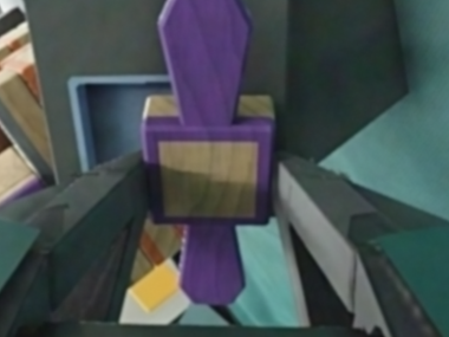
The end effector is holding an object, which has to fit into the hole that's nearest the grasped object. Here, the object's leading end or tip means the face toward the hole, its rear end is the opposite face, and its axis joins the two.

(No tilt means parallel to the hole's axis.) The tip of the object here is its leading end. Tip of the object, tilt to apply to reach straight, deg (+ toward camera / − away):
-8.1°

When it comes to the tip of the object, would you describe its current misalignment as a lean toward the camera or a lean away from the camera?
Toward

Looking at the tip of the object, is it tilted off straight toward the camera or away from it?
Toward

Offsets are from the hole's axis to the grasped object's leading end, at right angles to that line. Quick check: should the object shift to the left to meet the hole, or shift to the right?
It should shift to the left.

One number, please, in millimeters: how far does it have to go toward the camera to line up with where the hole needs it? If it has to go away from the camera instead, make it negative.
-4.8 mm
